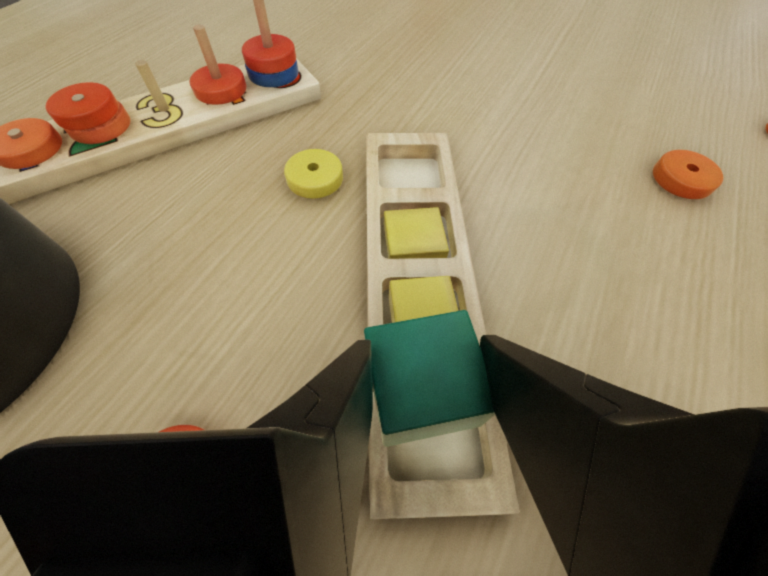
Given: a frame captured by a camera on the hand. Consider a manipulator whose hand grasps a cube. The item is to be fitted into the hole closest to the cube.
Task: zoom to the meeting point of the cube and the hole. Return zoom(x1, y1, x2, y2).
zoom(270, 270, 550, 550)
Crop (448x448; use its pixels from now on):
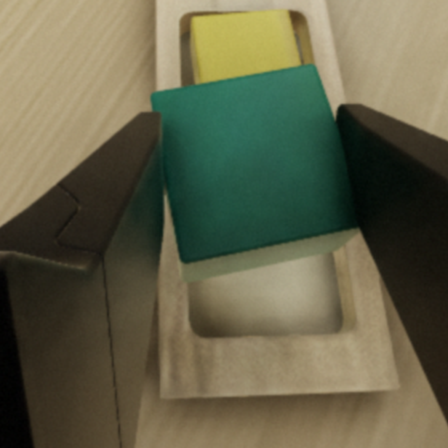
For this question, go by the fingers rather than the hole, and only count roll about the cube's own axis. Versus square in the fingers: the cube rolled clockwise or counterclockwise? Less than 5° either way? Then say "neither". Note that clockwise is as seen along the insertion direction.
Counterclockwise
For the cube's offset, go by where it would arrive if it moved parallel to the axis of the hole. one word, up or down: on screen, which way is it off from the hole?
up
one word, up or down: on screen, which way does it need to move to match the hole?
down
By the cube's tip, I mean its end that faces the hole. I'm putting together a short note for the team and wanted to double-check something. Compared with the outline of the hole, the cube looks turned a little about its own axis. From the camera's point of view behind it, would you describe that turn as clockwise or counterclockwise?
Counterclockwise
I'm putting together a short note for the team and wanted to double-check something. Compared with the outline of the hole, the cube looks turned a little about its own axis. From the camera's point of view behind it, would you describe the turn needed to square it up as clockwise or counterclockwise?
Clockwise
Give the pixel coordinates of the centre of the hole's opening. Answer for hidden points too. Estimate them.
(265, 247)
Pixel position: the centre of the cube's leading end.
(242, 190)
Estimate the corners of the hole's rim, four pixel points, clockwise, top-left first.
(183, 171), (332, 167), (359, 333), (188, 339)
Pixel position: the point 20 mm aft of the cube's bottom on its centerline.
(252, 161)
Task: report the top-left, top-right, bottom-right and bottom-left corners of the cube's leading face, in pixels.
(154, 136), (295, 110), (340, 250), (181, 284)
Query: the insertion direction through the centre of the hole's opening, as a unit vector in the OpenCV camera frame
[-0.02, 0.51, 0.86]
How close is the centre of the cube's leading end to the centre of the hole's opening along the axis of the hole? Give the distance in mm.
Unclear when looking along the axis: about 22 to 38 mm. A look from the side would help.
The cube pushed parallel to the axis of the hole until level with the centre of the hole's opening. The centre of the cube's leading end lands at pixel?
(232, 217)
